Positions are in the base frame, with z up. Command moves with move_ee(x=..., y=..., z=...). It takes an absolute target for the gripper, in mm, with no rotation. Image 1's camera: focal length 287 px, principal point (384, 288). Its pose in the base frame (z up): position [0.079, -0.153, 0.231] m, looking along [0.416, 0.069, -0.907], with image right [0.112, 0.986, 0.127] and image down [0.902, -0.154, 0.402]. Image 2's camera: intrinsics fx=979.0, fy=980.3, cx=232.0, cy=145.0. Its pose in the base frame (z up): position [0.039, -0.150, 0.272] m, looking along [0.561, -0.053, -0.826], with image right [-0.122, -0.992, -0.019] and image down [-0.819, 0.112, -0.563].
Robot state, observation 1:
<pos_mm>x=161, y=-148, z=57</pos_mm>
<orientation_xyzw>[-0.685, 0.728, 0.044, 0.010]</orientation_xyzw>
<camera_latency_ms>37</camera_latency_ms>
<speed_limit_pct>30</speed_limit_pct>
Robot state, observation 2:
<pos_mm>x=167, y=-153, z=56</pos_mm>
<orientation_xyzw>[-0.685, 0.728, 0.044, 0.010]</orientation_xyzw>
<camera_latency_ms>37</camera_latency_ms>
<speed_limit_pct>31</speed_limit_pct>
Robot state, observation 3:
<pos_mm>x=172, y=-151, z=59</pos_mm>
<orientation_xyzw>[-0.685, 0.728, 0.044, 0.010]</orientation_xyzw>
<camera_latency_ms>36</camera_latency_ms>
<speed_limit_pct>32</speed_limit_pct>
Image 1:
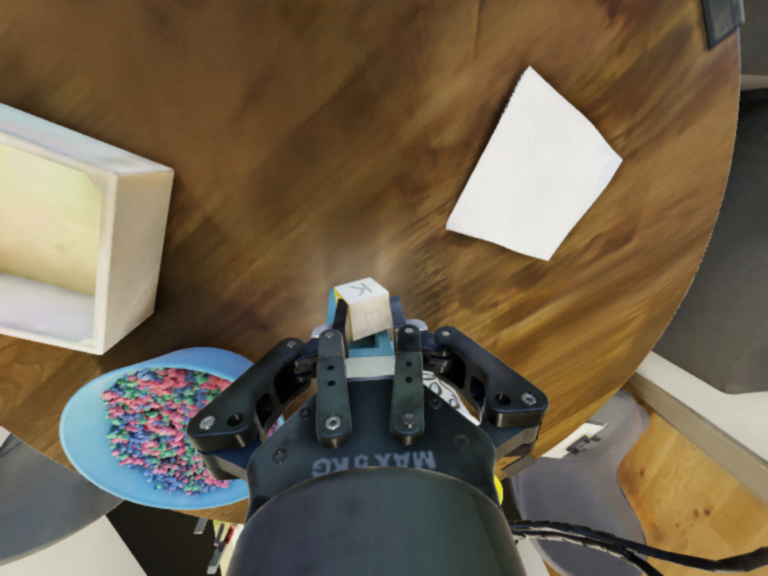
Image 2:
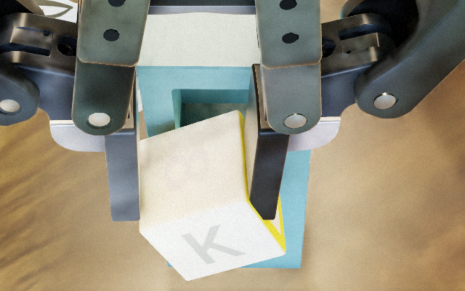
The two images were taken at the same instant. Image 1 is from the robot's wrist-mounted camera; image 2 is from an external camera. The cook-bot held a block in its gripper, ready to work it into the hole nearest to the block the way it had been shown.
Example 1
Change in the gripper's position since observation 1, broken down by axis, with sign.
x=11, y=-3, z=2
